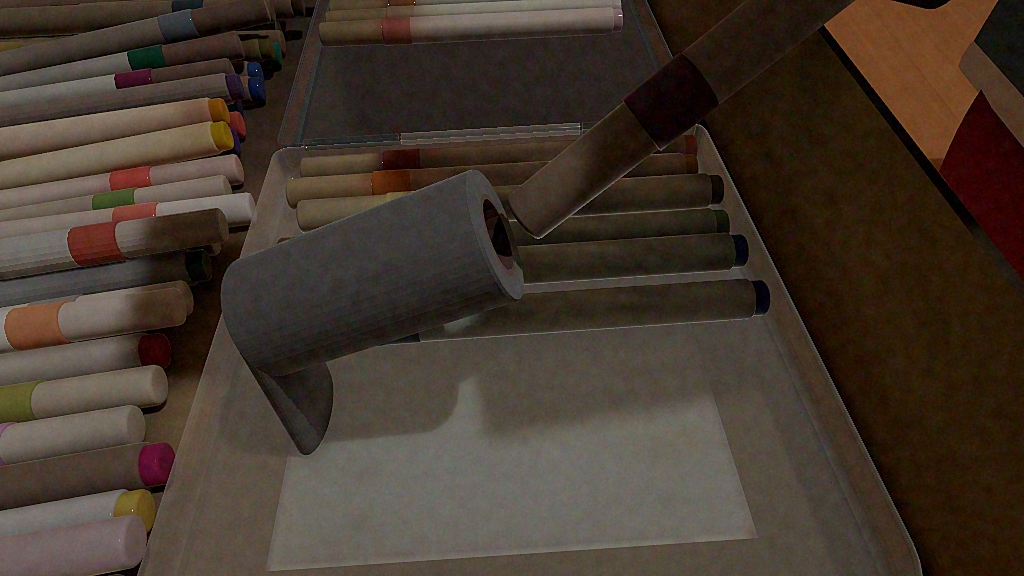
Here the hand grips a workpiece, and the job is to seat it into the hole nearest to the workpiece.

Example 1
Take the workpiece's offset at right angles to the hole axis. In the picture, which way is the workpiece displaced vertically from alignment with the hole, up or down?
Up
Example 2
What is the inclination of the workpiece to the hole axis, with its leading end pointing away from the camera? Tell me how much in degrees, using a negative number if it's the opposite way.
2
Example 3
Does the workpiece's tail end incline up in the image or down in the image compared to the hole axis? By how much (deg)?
Up, 18°
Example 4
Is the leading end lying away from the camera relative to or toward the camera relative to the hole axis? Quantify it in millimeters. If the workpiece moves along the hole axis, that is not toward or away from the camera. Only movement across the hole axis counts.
Away, 4.5 mm
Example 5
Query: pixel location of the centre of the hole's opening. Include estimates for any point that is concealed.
(498, 234)
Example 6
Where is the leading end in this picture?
(521, 219)
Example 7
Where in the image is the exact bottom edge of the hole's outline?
(510, 270)
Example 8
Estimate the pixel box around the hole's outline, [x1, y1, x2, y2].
[483, 199, 513, 269]
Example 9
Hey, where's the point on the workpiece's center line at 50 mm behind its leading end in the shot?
(764, 28)
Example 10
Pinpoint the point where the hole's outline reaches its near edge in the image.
(489, 237)
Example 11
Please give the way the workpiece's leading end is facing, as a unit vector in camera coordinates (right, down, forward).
[-0.77, 0.58, 0.28]
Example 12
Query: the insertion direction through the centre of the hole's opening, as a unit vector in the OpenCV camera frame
[-0.92, 0.30, 0.24]
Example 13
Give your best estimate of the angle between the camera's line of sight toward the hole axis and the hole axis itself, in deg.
77°
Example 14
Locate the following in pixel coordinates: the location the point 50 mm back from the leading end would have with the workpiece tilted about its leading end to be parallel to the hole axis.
(806, 119)
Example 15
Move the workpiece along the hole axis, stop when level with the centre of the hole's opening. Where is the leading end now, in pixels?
(501, 226)
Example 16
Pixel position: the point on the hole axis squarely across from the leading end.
(519, 227)
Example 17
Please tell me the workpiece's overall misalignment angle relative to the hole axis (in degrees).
18°
